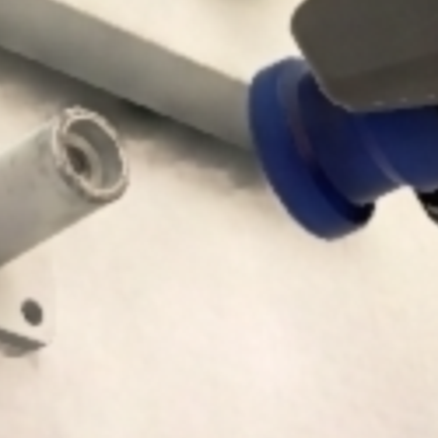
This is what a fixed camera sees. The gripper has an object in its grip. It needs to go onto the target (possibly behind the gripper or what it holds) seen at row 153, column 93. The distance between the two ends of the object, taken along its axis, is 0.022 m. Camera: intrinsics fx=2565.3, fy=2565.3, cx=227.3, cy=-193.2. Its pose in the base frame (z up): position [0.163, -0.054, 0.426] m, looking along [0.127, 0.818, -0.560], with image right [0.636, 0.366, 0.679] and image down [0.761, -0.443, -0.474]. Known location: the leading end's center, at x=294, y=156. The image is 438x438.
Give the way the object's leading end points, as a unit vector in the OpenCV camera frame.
[-0.84, 0.43, 0.34]
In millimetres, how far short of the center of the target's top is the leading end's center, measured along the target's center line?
16.7 mm
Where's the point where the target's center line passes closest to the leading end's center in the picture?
x=235, y=67
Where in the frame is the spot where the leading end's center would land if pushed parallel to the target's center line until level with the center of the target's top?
x=149, y=238
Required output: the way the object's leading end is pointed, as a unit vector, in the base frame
[-0.16, -0.21, -0.96]
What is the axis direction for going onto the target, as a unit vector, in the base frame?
[0.00, 0.00, -1.00]
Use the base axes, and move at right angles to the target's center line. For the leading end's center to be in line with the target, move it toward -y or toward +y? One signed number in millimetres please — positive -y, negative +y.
-1.6
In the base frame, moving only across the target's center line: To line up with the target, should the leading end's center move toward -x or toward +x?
-x
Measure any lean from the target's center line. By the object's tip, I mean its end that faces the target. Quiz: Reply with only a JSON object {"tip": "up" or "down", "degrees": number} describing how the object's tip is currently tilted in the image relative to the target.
{"tip": "up", "degrees": 5}
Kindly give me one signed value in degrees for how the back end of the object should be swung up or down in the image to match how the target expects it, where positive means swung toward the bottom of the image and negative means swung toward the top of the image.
-5°
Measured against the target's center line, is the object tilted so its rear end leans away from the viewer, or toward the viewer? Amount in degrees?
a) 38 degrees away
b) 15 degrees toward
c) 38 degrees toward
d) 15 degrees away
d
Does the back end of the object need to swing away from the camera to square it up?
No
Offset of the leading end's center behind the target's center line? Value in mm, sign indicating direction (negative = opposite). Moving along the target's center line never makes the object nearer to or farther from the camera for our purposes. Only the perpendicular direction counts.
0.7
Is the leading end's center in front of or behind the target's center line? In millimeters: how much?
0.7 mm behind
